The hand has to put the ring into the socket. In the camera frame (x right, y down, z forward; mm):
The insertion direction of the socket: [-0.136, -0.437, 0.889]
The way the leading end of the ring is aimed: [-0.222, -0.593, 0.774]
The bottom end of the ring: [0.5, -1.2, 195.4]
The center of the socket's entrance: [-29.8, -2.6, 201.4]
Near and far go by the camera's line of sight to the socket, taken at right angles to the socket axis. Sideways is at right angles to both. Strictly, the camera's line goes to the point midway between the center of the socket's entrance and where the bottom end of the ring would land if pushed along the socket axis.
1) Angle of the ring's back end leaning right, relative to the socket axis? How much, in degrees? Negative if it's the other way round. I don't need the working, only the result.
4

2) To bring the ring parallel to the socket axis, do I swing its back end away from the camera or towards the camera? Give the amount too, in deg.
12° towards

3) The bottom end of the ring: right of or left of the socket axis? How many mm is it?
29.2 mm right
